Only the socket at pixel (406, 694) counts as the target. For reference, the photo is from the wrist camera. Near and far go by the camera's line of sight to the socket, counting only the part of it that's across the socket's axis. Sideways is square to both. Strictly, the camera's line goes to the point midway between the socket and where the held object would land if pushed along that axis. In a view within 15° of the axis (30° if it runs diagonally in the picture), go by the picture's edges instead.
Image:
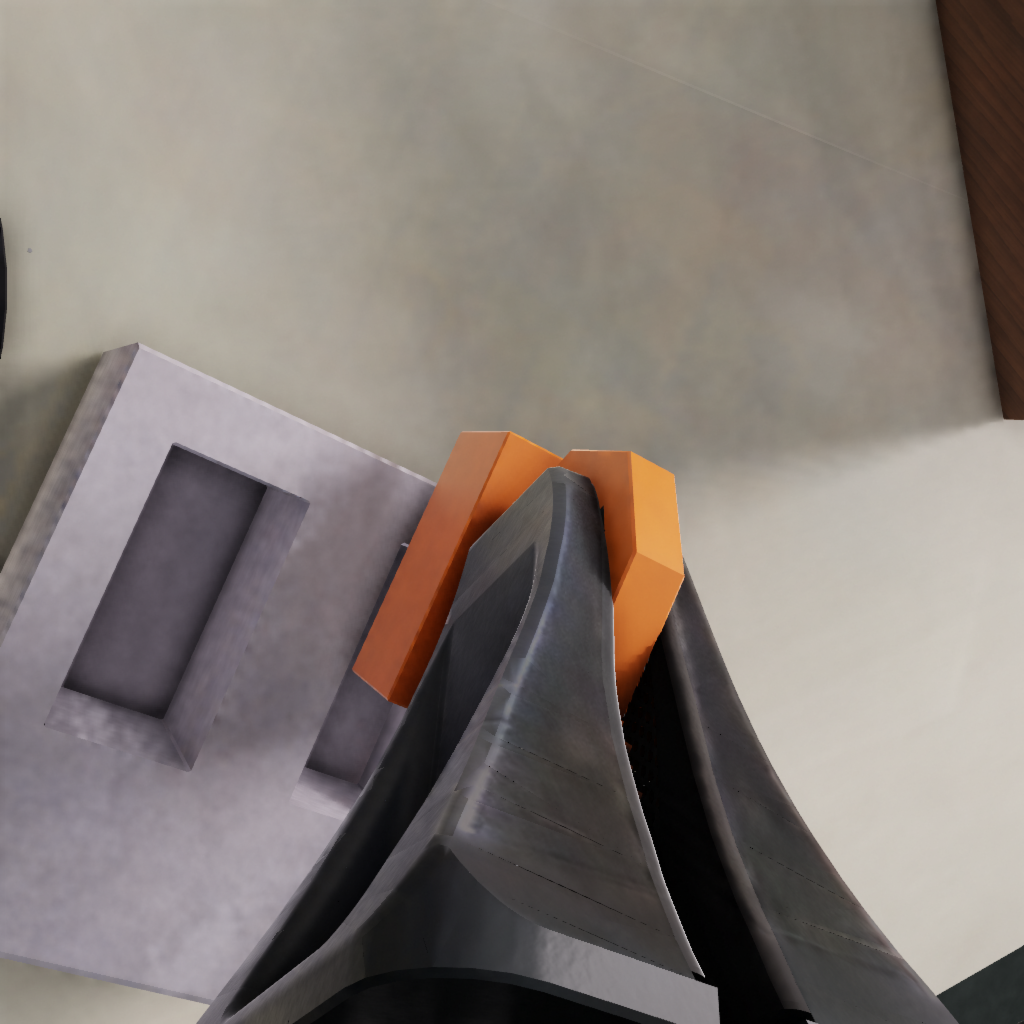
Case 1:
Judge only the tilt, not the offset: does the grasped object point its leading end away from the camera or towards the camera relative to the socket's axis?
away

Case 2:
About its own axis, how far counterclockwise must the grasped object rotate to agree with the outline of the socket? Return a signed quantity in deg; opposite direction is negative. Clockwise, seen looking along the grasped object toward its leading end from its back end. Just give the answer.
+1

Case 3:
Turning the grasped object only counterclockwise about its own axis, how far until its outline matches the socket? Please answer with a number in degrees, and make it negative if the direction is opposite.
+1

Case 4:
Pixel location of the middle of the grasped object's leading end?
[457, 572]

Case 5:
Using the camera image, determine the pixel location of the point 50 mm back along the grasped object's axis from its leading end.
[594, 621]

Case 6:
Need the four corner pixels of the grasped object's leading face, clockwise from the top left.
[460, 430], [557, 480], [453, 712], [350, 670]

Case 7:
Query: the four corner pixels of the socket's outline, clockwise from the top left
[402, 541], [517, 592], [410, 842], [288, 803]

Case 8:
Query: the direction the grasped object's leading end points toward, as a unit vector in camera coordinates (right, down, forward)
[-0.36, -0.06, 0.93]

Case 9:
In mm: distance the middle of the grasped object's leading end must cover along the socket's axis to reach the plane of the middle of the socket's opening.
7.8 mm

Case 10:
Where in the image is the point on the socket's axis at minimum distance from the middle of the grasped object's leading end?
[423, 706]

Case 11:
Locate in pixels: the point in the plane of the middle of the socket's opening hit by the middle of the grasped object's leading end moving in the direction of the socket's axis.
[439, 565]

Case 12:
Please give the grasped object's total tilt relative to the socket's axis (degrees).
4 deg
